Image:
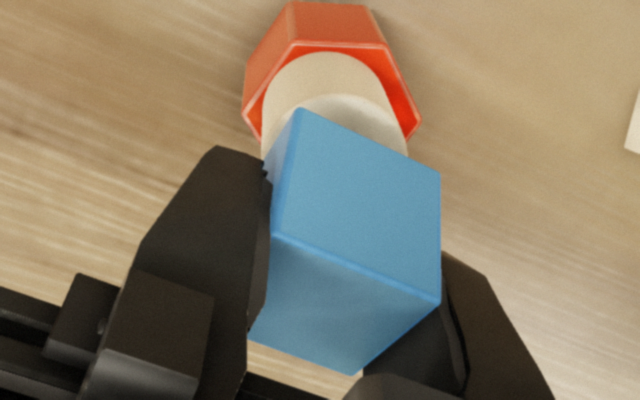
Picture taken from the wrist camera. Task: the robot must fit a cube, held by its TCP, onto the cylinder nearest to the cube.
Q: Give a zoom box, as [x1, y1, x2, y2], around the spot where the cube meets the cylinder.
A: [70, 40, 430, 400]
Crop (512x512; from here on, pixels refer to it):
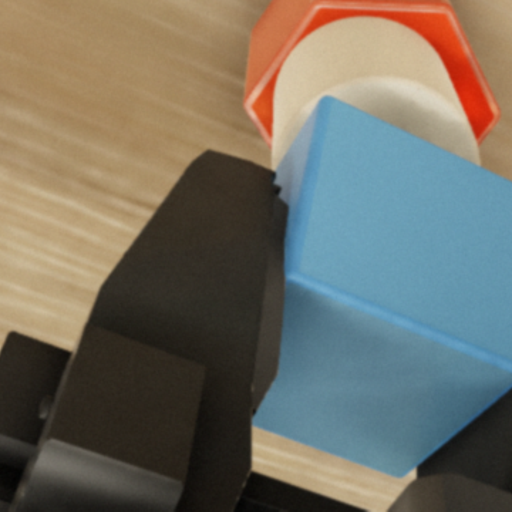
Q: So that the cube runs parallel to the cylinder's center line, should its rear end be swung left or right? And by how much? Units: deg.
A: Right, 13 degrees
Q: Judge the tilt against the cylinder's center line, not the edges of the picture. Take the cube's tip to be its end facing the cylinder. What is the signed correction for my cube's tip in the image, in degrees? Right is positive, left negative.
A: -13°
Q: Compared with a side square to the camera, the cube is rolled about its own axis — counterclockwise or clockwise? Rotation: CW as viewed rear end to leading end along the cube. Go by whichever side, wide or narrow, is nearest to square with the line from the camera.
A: Clockwise
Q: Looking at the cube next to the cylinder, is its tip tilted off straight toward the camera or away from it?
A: Its tip is tilted off toward the camera.
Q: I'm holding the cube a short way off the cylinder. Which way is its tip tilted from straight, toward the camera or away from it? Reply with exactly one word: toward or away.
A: toward
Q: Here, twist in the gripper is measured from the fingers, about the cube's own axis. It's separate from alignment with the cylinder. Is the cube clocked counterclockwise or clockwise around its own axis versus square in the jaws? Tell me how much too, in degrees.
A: Clockwise, 1 degree
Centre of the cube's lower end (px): [376, 208]
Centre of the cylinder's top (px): [377, 177]
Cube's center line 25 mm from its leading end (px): [356, 364]
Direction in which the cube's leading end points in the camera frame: [0.11, -0.72, 0.69]
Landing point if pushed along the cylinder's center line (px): [370, 177]
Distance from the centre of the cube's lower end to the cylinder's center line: 1 mm
